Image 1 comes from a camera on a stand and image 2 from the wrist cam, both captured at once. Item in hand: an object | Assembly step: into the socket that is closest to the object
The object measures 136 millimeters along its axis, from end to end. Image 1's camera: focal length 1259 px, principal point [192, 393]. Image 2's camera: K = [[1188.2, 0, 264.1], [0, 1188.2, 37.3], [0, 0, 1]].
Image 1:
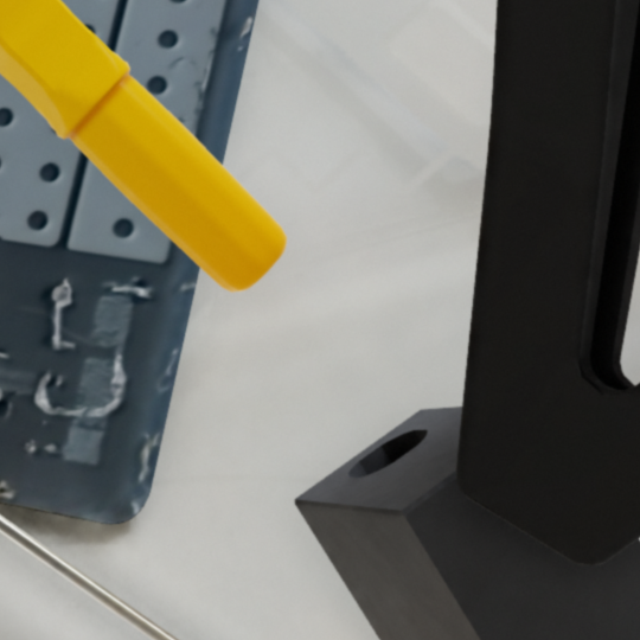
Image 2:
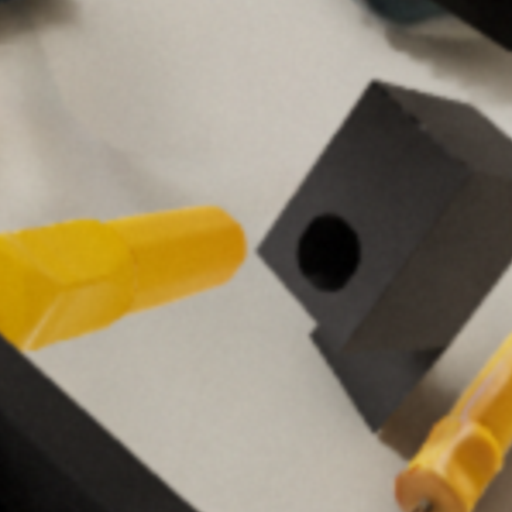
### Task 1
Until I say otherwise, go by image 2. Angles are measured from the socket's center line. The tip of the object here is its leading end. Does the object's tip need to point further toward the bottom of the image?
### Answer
Yes

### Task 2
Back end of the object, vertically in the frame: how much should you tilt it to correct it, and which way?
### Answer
8.3°, up

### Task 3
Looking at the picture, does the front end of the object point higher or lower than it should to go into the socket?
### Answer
higher

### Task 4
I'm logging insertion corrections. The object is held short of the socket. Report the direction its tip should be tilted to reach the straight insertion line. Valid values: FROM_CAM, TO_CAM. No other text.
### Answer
TO_CAM

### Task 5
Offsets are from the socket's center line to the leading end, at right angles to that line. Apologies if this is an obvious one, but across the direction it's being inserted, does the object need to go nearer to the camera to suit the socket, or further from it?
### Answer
further

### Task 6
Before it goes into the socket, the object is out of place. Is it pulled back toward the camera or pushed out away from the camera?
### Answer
Pulled back
